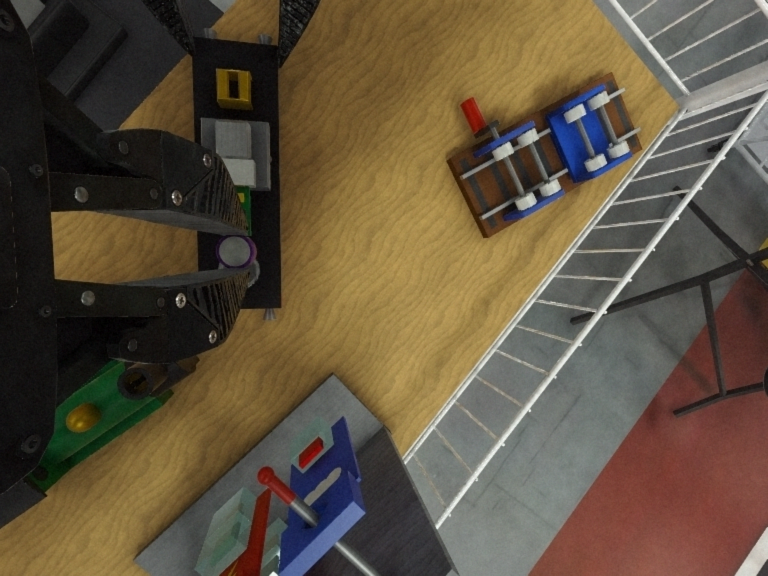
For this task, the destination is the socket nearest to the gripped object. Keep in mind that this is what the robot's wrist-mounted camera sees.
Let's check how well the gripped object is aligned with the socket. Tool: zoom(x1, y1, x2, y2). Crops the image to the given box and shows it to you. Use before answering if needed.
zoom(180, 180, 300, 300)
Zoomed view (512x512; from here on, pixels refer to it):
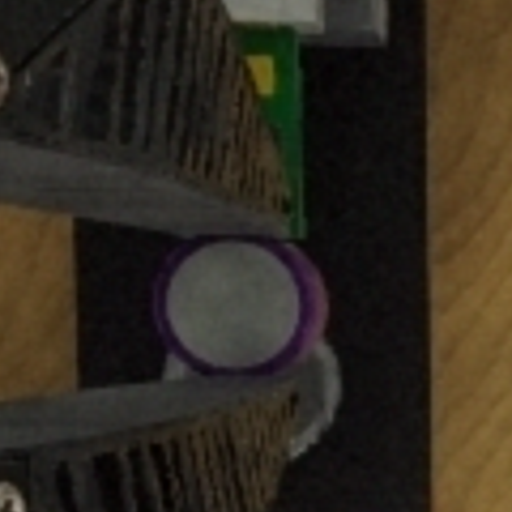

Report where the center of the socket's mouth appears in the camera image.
(250, 385)

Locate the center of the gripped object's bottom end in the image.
(251, 305)

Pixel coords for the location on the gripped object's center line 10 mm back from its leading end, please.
(233, 304)

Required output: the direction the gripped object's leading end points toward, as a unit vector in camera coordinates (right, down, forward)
[-0.16, -0.08, 0.98]

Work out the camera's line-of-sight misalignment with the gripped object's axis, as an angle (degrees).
11

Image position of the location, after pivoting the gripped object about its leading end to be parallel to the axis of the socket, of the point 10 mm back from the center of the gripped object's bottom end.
(237, 304)

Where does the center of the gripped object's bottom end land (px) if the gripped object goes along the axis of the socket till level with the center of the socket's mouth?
(286, 309)

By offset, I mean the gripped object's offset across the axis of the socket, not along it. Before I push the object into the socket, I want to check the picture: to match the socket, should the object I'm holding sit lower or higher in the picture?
lower

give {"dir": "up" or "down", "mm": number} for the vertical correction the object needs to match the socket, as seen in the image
{"dir": "down", "mm": 11}

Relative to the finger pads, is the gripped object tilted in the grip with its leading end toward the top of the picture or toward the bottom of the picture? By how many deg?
0 degrees

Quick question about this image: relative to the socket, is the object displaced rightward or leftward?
It's displaced rightward.

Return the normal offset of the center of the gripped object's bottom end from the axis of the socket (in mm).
12
